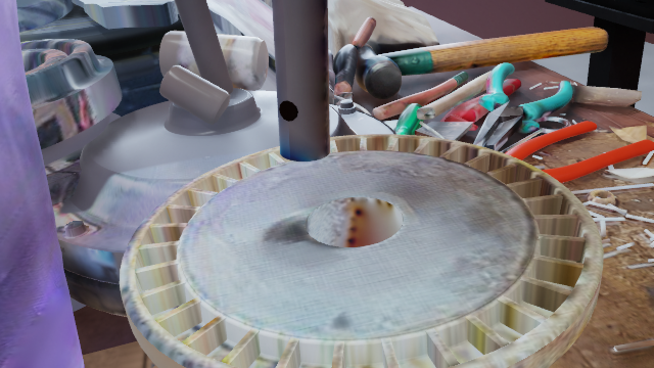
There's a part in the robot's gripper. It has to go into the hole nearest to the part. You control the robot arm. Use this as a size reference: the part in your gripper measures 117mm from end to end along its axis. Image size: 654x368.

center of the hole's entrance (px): (353, 220)
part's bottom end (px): (305, 152)
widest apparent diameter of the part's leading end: 50 px
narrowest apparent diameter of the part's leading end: 18 px
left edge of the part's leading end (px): (279, 153)
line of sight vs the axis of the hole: 60°
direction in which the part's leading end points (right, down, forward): [0.02, 0.91, 0.41]
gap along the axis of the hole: 18 mm
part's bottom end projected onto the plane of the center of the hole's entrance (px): (311, 209)
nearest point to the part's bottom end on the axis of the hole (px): (349, 161)
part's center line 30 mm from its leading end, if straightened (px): (293, 45)
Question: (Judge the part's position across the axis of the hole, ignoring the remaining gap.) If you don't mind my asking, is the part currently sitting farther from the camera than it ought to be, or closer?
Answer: farther
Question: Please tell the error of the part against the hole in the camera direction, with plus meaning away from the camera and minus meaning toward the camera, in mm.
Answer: +9 mm
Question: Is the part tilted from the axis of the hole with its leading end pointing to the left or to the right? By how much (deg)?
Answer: left, 4°
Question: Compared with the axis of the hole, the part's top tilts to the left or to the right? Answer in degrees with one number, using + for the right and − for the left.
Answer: 4
